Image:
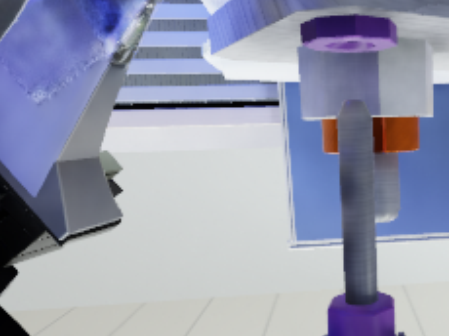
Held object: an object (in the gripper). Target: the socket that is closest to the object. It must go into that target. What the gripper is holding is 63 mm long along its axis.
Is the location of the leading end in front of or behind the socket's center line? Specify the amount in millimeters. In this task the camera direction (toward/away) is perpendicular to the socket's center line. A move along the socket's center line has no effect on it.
Unclear from this view: probably between 14.0 mm in front and 3.0 mm in front. I'd look again from closer, or from another side.
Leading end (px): [354, 100]
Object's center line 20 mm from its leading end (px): [357, 200]
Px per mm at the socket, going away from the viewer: 0.8
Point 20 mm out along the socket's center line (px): [355, 145]
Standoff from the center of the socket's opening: 11.0 mm
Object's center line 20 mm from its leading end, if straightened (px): [358, 200]
